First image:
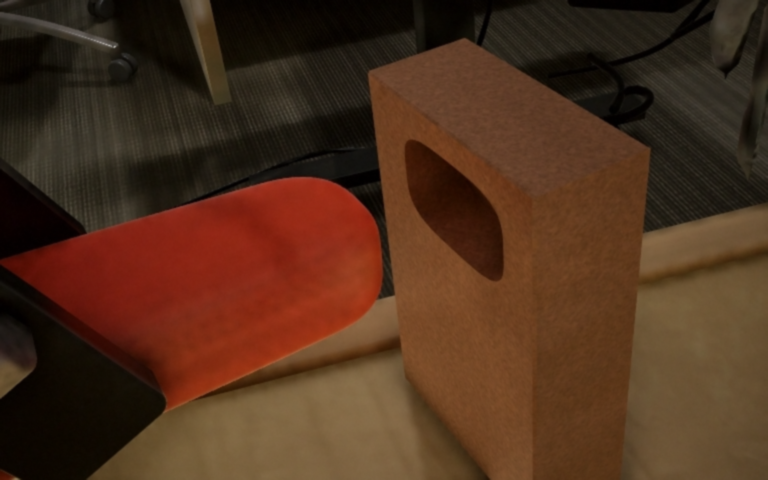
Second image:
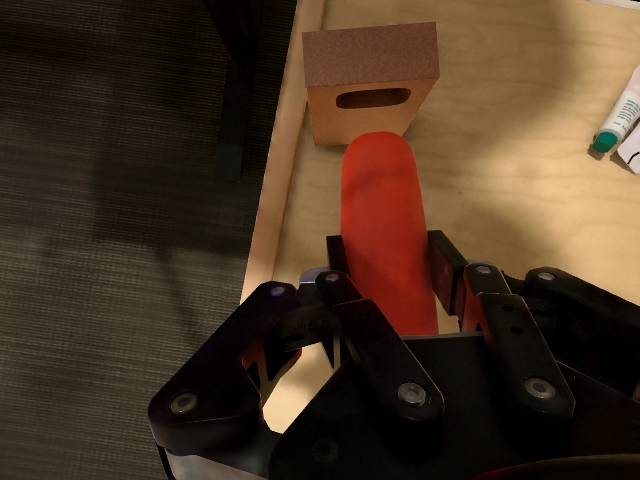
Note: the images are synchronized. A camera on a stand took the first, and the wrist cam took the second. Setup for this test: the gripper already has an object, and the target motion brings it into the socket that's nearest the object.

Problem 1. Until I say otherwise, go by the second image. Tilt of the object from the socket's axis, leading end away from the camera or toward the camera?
Away
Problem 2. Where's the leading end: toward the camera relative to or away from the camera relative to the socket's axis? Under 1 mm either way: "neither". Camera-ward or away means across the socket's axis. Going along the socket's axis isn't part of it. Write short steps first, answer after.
The second image: leading end at (375, 135), socket at (372, 99)
The first image: leading end at (367, 230), socket at (451, 208)
Let g be the gap along the axis, d the offset away from the second image's camera, and s the offset to the right in the second image
s ≈ 0.1 mm
In the second image it looks 16.0 mm out along the axis: 0.93 g + 0.37 d = 16.0
In the first image it looks -2.3 mm across the axis (down is positive): 0.85 d + 0.52 s = -2.3
Solving: g = 18.3 mm, d = -2.8 mm
So: Toward
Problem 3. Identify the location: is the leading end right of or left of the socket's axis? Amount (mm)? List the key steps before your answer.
Leading end at (375, 135), socket at (372, 99)
Gap along the axis ≈ 18.3 mm
Pushed straight in, it lands at (372, 96)
Its miss has a component of 0.2 px right
Scale that way ≈ 2.13 px/mm
Offset = 0.2 / 2.13 = 0.1 mm
So: Right, 0.1 mm
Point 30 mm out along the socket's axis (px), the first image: (314, 265)
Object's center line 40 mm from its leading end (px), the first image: (162, 303)
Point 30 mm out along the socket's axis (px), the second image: (377, 160)
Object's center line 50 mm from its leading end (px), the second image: (382, 240)
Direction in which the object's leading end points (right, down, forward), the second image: [-0.06, -1.00, 0.08]
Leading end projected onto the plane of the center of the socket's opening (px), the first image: (449, 196)
